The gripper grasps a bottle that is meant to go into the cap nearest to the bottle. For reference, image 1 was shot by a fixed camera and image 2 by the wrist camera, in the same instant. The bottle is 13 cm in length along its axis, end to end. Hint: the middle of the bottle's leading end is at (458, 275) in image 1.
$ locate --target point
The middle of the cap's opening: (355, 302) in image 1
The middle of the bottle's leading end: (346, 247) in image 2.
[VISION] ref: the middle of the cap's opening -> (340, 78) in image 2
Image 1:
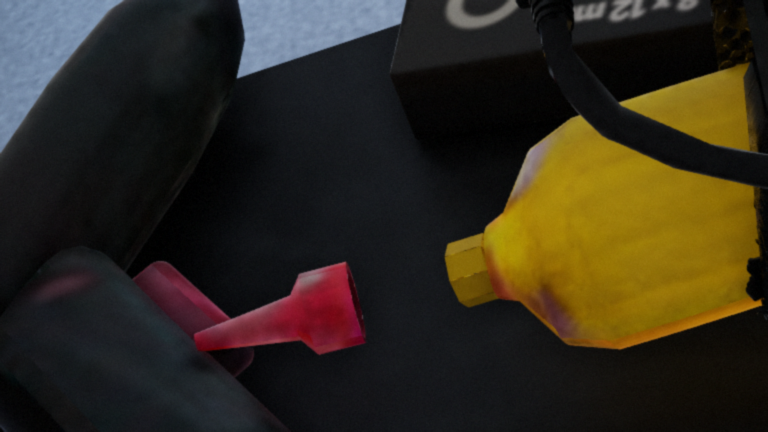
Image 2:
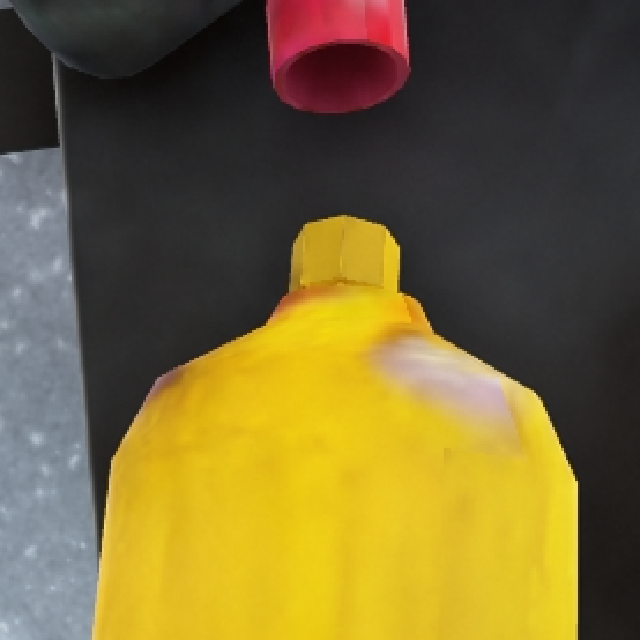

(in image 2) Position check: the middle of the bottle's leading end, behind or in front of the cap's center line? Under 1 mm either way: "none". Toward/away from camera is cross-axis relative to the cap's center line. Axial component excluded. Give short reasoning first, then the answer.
Image 2: leading end at (346, 247), cap at (340, 78)
Image 1: leading end at (458, 275), cap at (355, 302)
Let g be the gap along the axis, d the offset away from image 2's camera, and s the offset to the right in image 2
s ≈ -0.6 mm
In image 2 it looks 20.8 mm out along the axis: 0.88 g + 0.48 d = 20.8
In image 1 it looks -0.8 mm across the axis (down is positive): 0.64 d - 0.77 s = -0.8
Solving: g = 24.7 mm, d = -2.0 mm
=> In front

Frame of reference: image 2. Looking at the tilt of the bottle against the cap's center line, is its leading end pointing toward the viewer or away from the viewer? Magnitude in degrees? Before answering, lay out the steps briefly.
If it were straight, the bottle would be seen about 73° from end-on
It's seen about 59° from end-on
Its tail end leans 73 - 59 = 14° toward the viewer, so its leading end points away from the viewer
=> Away, 14°

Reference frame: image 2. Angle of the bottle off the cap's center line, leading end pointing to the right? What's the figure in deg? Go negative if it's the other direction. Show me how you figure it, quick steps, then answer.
Leading end at (346, 247)
50 mm back along its center line: (322, 596)
If it were straight, that would be at (366, 591)
The difference has a component of 41.3 px to the left
At about 7.2 px/mm, that's 41.3 / 7.2 = 5.7 mm
Its tail end leans asin(5.7 / 50) = 7° that way, so its leading end points to the right
=> 7

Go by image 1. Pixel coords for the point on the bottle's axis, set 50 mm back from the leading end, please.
(663, 212)

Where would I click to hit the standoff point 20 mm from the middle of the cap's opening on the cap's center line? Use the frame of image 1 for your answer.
(439, 283)

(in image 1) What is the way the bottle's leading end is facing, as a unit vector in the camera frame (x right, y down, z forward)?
[-0.90, 0.29, 0.32]

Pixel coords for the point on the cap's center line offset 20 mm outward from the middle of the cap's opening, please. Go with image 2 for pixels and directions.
(348, 218)

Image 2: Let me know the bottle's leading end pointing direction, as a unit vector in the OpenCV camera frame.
[0.07, -0.98, 0.19]

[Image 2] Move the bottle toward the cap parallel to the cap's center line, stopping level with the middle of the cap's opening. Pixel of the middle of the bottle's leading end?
(336, 71)

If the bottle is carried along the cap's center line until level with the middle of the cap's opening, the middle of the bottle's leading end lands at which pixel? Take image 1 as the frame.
(353, 299)
